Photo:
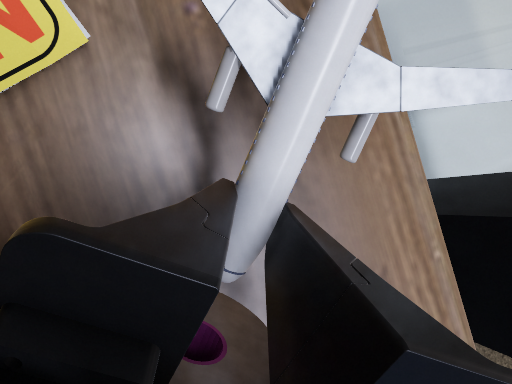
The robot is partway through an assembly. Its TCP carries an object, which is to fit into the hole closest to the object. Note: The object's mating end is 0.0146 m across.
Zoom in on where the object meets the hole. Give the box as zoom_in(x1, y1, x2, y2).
zoom_in(40, 74, 350, 384)
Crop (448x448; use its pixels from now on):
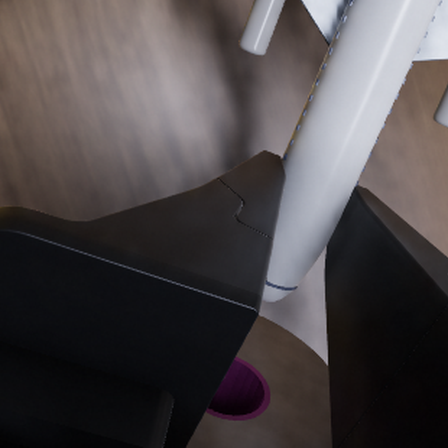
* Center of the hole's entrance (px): [225, 384]
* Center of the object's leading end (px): [262, 299]
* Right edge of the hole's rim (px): [263, 400]
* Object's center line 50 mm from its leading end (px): [355, 80]
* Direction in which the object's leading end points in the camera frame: [-0.38, 0.89, 0.24]
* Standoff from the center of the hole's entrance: 18.7 mm
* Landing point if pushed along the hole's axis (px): [234, 368]
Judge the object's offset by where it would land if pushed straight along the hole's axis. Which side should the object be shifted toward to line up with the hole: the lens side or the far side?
the lens side
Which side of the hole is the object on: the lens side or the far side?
the far side
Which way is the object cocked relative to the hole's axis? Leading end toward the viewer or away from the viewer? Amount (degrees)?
Toward, 6°
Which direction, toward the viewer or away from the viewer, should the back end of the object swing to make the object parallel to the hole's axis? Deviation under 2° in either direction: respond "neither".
Toward
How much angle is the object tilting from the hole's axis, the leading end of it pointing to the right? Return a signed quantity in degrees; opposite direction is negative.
-1
